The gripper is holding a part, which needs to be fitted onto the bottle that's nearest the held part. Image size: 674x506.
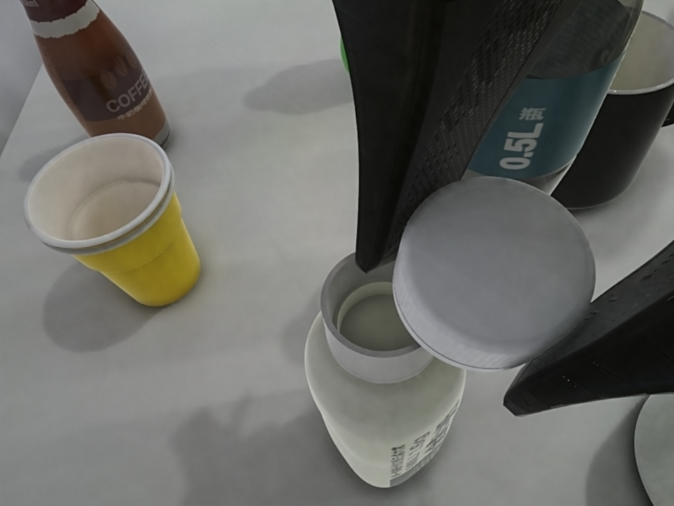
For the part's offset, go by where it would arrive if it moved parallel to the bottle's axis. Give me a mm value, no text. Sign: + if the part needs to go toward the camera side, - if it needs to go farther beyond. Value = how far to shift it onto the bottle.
-0.8
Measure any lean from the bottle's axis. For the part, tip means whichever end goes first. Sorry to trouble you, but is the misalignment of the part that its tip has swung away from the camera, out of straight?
Yes
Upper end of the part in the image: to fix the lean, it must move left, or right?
left
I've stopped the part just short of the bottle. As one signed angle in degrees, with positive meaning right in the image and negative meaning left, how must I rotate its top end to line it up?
-5°
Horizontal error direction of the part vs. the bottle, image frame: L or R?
R
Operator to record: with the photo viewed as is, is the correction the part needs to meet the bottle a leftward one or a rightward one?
Leftward
